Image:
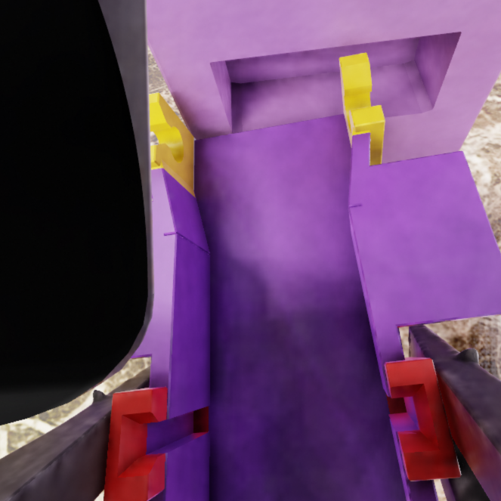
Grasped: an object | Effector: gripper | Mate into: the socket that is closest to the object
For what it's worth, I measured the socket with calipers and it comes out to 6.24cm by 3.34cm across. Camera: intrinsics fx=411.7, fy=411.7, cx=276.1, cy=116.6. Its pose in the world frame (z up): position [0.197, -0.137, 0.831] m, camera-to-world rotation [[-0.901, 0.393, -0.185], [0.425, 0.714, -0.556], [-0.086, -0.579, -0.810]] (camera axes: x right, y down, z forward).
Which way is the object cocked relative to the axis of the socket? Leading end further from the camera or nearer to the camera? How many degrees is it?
5.0° nearer

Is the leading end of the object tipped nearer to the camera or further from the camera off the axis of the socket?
Nearer

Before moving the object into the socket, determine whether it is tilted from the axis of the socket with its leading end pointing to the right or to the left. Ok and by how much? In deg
0.1° left

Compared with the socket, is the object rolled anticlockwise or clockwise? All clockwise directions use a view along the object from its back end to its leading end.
Anticlockwise

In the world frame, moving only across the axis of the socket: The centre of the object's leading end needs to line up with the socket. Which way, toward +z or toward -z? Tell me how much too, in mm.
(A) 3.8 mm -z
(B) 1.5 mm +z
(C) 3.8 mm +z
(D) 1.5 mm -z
D

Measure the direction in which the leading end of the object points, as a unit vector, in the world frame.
[-0.34, -0.94, 0.09]

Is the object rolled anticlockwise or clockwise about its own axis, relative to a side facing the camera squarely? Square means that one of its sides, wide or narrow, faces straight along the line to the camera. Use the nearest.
Anticlockwise

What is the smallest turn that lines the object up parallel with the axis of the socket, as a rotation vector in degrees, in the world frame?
[5, -2, 0]

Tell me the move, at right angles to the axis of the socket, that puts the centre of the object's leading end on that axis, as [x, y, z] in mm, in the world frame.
[-19.4, 7.2, -1.5]
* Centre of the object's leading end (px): (259, 105)
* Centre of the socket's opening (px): (333, 90)
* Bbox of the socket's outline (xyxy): [209, 31, 461, 135]
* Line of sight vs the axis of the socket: 51.7°
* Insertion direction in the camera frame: [-0.08, -0.81, 0.59]
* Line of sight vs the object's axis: 57.3°
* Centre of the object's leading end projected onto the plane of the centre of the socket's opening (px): (258, 95)
